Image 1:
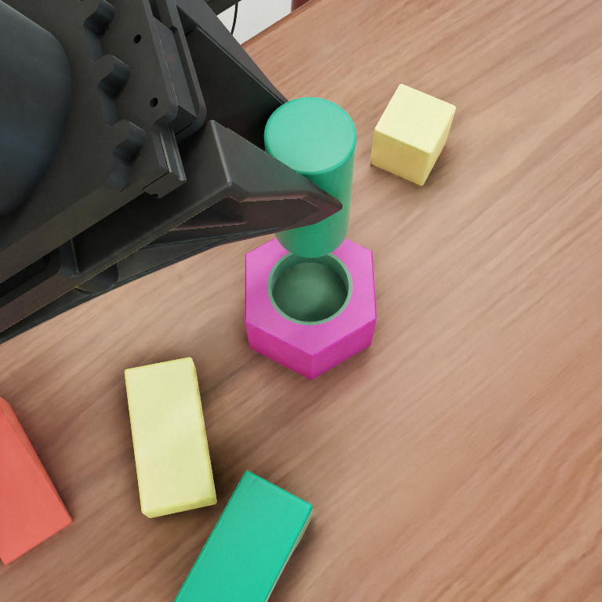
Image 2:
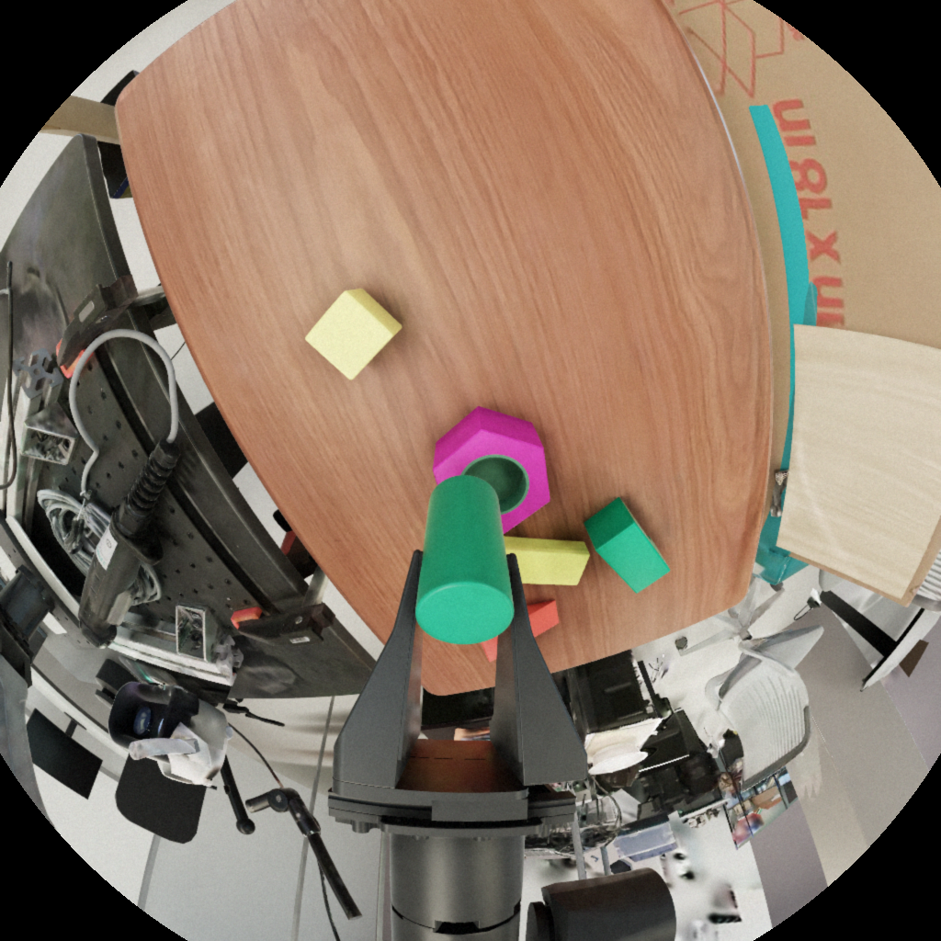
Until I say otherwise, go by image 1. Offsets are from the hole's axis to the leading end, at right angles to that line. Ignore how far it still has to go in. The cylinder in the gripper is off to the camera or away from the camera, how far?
Away from the camera, 16 mm.
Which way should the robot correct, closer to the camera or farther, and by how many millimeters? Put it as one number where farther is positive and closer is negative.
-16 mm
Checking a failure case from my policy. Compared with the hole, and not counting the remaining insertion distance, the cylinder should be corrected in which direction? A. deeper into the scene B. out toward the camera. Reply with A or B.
B
